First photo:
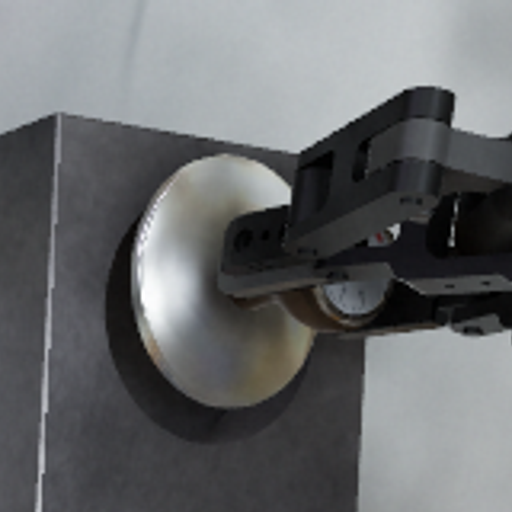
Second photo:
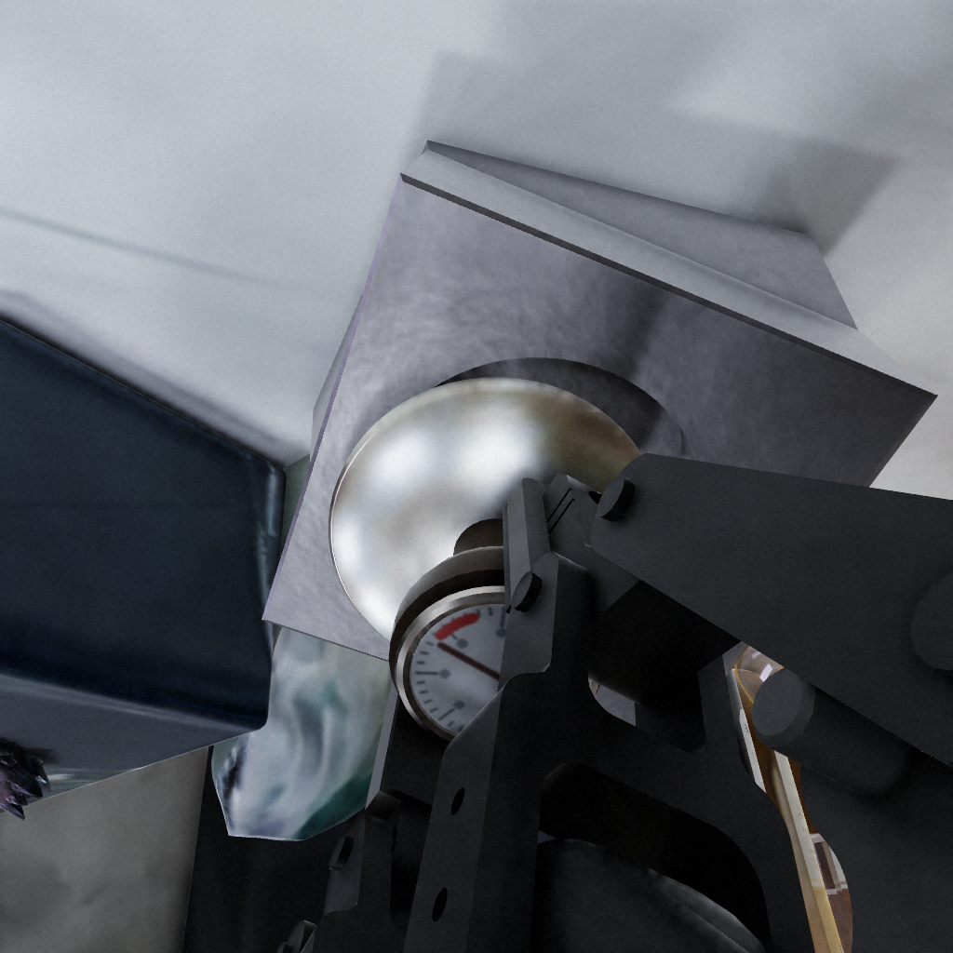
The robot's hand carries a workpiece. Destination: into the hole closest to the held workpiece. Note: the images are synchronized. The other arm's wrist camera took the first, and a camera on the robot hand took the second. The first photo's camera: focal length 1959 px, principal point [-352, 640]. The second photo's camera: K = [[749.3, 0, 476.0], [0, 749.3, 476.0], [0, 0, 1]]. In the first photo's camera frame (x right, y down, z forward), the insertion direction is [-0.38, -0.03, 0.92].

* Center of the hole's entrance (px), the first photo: [212, 315]
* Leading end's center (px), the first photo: [226, 282]
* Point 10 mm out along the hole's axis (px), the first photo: [234, 311]
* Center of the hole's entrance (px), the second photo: [534, 515]
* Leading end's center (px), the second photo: [495, 536]
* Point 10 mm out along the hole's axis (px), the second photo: [534, 539]
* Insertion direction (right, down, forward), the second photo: [0.07, -0.48, 0.87]
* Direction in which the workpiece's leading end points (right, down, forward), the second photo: [0.02, -0.40, 0.91]
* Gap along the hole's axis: 9.3 mm
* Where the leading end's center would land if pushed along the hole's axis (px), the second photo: [496, 514]
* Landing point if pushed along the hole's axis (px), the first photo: [205, 287]
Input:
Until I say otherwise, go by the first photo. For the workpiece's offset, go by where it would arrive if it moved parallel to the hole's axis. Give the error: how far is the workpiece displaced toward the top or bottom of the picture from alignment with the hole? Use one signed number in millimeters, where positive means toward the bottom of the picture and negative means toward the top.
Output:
-8.5 mm
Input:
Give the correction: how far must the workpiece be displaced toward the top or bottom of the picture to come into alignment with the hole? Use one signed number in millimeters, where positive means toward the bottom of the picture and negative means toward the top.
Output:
+8.5 mm
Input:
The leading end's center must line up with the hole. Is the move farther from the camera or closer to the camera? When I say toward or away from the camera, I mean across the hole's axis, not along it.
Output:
Farther
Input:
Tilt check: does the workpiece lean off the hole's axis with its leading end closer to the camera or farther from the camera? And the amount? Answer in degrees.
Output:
Closer, 5 degrees
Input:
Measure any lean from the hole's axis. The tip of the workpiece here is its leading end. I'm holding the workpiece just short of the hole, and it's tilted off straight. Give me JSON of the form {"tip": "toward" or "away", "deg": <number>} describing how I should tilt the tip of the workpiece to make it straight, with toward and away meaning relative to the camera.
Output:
{"tip": "away", "deg": 5}
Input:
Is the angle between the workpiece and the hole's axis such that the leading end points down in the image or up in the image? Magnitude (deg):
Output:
Up, 2 degrees
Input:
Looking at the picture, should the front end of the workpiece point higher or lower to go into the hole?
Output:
lower
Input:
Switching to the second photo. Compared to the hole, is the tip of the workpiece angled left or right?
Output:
Left.
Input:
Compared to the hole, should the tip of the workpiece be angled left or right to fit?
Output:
Right.
